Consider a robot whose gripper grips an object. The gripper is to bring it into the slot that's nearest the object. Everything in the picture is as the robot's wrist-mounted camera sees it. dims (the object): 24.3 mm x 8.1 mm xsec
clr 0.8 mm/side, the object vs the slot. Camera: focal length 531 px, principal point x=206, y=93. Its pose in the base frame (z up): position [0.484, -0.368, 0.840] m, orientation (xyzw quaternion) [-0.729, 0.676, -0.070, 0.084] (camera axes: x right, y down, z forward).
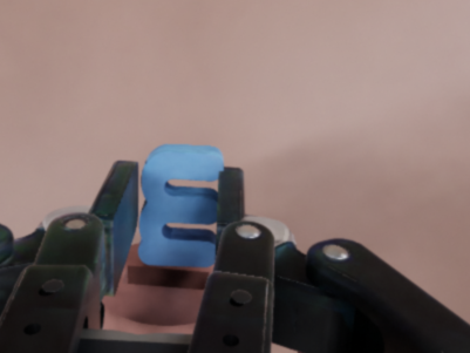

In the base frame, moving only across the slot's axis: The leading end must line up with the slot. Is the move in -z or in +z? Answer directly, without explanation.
+z
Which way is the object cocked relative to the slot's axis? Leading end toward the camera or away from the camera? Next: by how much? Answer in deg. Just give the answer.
Toward, 1 degree
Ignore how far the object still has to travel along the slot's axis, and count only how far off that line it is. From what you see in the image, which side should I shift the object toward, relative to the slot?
The left
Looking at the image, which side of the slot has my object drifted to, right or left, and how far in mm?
Right, 3 mm
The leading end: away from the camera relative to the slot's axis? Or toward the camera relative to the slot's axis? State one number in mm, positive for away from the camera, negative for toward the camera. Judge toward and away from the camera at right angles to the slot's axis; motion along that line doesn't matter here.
1
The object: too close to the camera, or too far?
Too far
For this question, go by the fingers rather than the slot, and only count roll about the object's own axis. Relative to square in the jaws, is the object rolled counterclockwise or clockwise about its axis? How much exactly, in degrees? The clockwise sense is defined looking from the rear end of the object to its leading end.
Counterclockwise, 1 degree
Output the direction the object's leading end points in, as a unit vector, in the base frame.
[-0.91, 0.01, -0.41]
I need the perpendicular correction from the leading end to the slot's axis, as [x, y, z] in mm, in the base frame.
[-0.7, 2.9, 1.5]
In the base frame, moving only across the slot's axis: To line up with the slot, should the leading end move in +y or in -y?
+y
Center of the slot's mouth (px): x=166, y=277
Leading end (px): x=177, y=260
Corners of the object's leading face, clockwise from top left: x=143, y=251, x=212, y=256, x=212, y=270, x=140, y=265
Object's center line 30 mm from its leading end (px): x=183, y=168
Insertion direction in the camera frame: [-0.06, 0.97, 0.23]
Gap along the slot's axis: 5 mm
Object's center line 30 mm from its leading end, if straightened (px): x=182, y=169
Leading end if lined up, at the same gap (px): x=167, y=262
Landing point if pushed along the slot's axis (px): x=176, y=275
